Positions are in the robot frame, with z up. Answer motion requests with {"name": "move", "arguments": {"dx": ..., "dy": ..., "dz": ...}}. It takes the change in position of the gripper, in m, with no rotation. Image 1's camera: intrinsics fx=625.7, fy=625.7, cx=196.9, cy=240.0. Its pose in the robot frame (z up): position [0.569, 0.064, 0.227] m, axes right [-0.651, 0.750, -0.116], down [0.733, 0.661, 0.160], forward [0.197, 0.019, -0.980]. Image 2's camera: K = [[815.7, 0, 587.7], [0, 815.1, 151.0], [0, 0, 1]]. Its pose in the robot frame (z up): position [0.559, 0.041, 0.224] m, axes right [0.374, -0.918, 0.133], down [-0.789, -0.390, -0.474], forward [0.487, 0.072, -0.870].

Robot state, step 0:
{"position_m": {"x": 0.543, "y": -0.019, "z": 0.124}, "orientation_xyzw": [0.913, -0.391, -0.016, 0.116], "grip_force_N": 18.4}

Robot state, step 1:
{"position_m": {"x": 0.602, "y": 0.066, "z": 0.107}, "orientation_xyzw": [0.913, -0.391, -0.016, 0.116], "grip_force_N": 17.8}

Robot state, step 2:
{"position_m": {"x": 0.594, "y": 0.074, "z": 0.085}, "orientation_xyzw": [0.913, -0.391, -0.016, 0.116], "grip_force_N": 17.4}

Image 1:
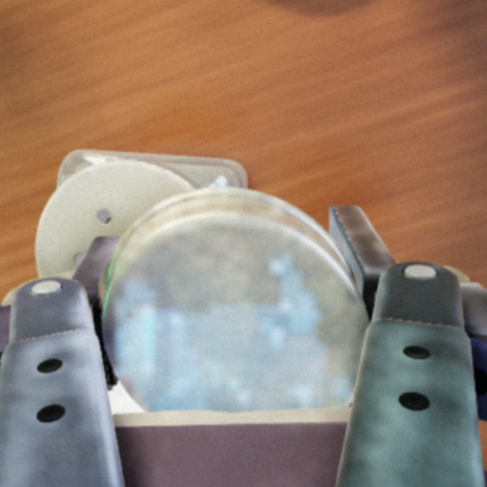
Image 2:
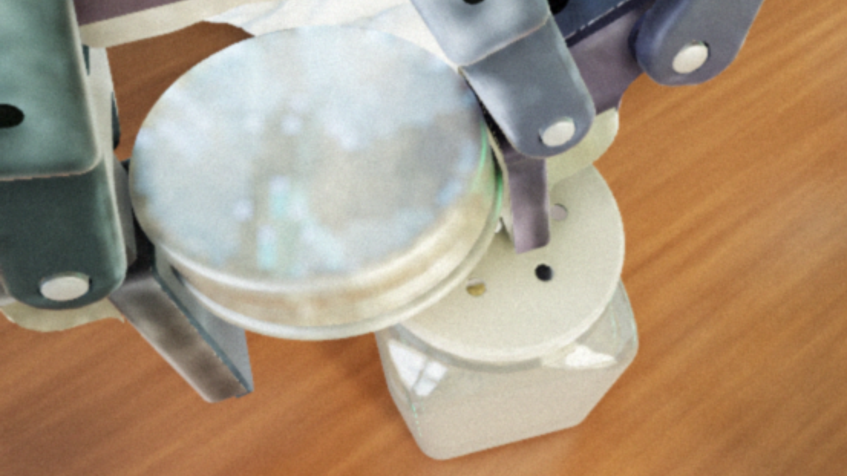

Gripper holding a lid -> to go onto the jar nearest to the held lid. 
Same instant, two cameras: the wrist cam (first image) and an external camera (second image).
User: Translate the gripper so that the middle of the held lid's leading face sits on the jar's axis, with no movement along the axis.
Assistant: {"name": "move", "arguments": {"dx": 0.010, "dy": -0.020, "dz": 0.000}}
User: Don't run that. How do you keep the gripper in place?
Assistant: {"name": "move", "arguments": {"dx": 0.000, "dy": 0.000, "dz": 0.000}}
